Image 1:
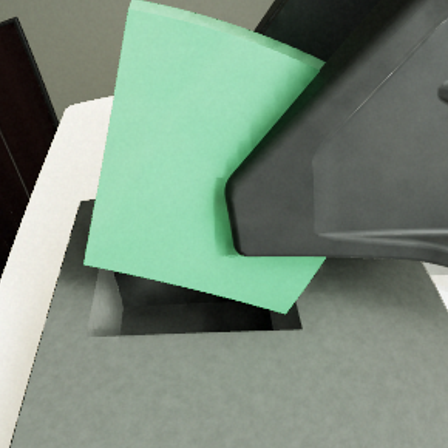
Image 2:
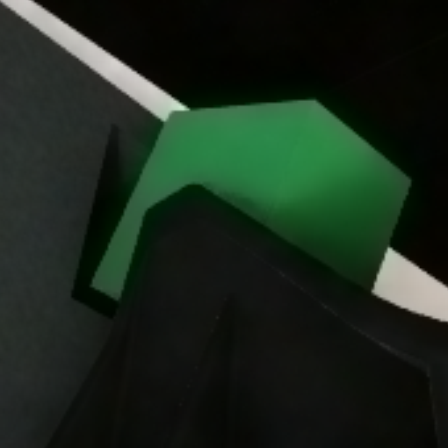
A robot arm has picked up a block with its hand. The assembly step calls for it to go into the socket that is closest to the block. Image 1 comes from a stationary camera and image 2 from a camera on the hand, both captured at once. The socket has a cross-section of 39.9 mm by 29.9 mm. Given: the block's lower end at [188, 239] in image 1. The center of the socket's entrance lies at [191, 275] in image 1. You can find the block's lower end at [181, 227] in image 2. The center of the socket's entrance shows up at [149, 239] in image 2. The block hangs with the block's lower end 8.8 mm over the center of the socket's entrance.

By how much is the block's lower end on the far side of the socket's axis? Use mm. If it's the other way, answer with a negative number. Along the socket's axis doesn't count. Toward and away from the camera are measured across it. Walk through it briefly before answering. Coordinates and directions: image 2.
Image 2: leading end at [181, 227], socket at [149, 239]
Image 1: leading end at [188, 239], socket at [191, 275]
Let g be the gap along the axis, d the offset away from image 2's camera, and s the offset downward in image 2
s ≈ 0.3 mm
In image 2 it looks 6.6 mm out along the axis: 0.74 g + 0.68 d = 6.6
In image 1 it looks 0.2 mm across the axis (right is positive): -0.68 d + 0.74 s = 0.2
Solving: g = 8.9 mm, d = 0.0 mm
Answer: 0.0

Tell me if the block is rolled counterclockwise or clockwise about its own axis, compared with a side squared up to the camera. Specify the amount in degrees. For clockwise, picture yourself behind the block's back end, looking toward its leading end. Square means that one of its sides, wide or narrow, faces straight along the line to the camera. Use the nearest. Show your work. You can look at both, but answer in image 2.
Across its leading end, its midline runs from [143, 315] to [217, 145]
Square to the camera, that would run from [172, 322] to [191, 134]
So it's rolled about 22° clockwise
Answer: Clockwise, 22°

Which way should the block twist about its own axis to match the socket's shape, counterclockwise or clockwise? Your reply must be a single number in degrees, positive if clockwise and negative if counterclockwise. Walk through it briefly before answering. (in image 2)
Across its leading end, its midline runs from [143, 315] to [217, 145]
Matched to the socket, that would run from [142, 314] to [218, 146]
So it's rolled about 1° counterclockwise
Answer: 1

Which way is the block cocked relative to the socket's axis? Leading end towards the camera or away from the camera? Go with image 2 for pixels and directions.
Away
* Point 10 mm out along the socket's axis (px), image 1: [186, 235]
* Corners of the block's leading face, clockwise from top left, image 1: [99, 183], [260, 225], [285, 314], [83, 264]
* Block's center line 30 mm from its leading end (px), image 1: [243, 90]
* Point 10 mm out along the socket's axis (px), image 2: [185, 224]
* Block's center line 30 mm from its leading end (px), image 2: [288, 238]
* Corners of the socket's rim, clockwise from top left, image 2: [112, 122], [212, 193], [189, 361], [70, 297]
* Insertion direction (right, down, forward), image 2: [-0.71, 0.34, 0.62]
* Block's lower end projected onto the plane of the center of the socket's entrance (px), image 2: [150, 240]
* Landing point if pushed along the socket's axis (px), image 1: [191, 274]

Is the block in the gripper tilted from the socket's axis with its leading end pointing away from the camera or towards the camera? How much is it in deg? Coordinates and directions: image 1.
Away, 1°
